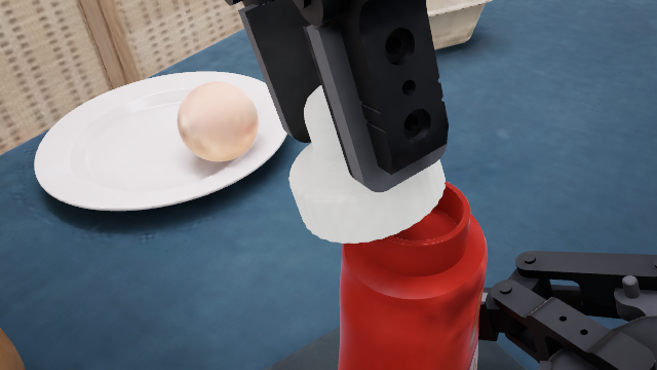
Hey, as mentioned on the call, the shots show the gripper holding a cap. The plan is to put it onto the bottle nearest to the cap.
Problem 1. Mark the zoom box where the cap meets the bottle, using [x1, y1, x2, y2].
[210, 40, 530, 360]
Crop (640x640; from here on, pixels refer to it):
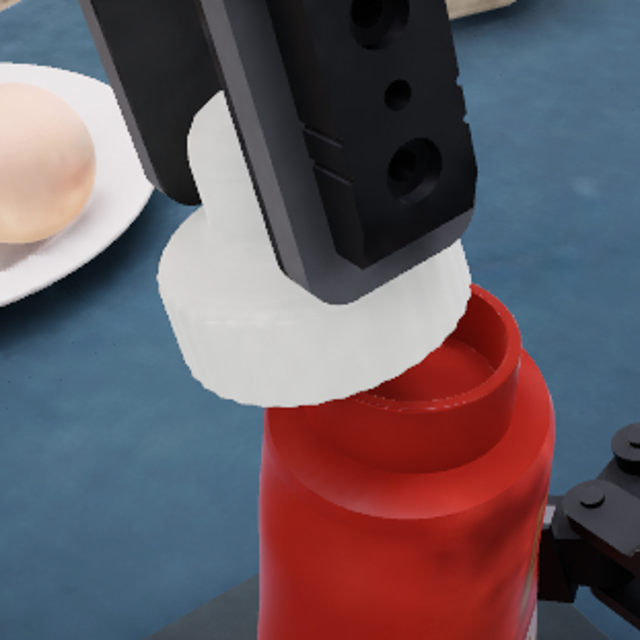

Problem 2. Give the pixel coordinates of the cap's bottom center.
[324, 310]

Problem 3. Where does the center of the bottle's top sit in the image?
[410, 333]

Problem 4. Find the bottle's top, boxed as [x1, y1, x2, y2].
[301, 267, 522, 410]

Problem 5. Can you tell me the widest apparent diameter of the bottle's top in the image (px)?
221 px

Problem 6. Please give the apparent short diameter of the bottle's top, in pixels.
142 px

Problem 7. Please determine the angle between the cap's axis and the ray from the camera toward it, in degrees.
57°

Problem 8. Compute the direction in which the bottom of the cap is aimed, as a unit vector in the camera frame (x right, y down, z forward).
[0.30, 0.81, 0.51]

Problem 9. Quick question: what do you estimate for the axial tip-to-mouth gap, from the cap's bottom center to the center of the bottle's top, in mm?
7 mm

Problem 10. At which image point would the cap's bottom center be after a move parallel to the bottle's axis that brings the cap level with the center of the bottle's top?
[325, 352]

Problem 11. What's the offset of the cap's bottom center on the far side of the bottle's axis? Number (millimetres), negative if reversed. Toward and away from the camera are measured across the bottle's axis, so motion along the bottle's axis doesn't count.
-4

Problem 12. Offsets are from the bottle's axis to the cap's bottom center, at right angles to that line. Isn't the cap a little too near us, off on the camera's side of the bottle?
Yes

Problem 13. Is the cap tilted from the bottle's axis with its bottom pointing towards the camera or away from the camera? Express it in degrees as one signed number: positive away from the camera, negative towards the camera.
-4

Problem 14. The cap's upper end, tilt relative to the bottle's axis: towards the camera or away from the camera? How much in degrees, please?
Away, 4°

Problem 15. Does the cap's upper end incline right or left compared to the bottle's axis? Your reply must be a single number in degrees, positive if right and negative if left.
-14

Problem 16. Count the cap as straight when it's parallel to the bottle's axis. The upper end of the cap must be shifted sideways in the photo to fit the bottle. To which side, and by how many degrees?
Right, 14°

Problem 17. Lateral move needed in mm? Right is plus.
12 mm

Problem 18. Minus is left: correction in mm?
12 mm
